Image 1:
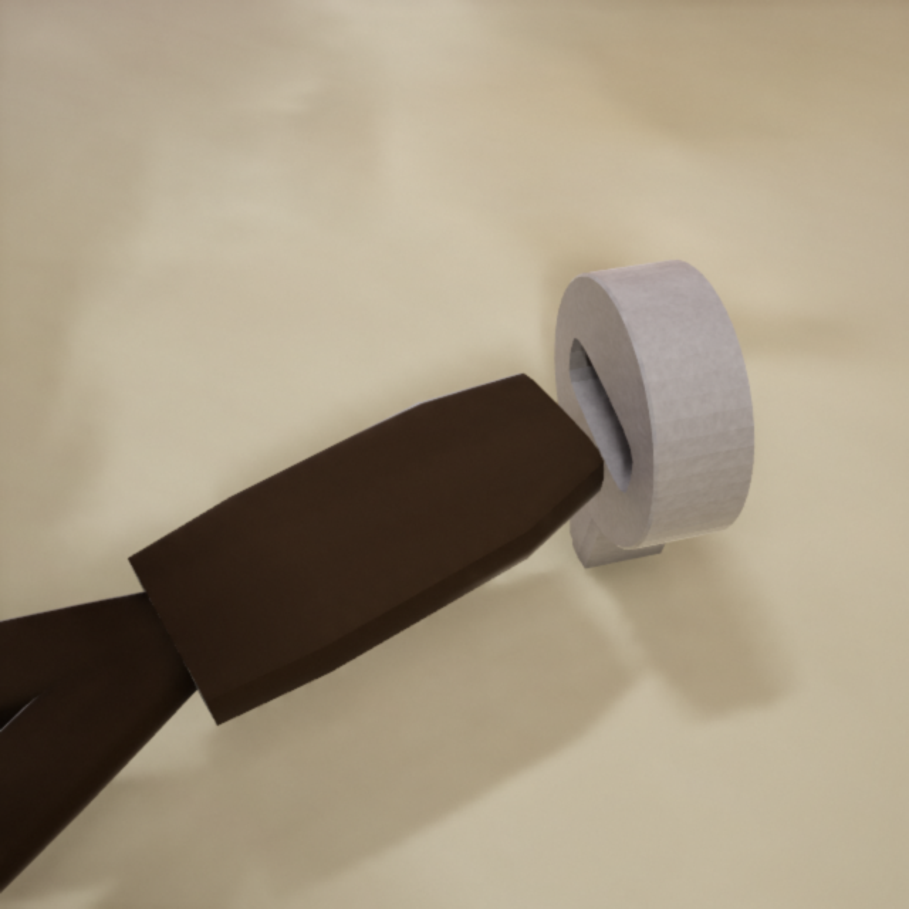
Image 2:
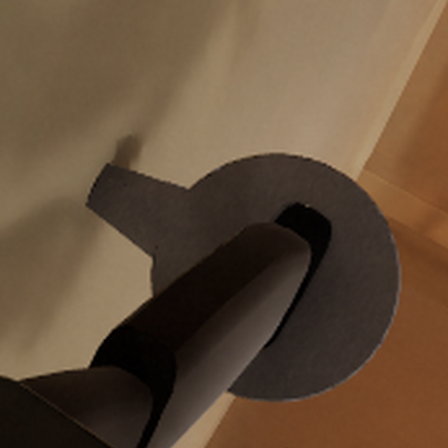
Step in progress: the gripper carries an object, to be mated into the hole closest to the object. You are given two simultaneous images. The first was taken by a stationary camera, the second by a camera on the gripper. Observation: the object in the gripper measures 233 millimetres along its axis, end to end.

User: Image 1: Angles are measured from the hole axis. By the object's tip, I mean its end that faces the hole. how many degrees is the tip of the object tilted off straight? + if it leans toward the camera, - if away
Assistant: -10.2°
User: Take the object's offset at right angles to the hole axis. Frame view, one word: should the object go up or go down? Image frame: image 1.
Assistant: up
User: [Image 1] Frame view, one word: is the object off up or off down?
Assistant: down
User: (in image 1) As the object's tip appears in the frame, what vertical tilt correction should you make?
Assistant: Tip tilted down
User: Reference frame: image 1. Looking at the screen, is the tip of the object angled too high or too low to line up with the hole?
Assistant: Too high
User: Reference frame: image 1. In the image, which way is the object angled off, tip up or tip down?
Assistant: Tip up
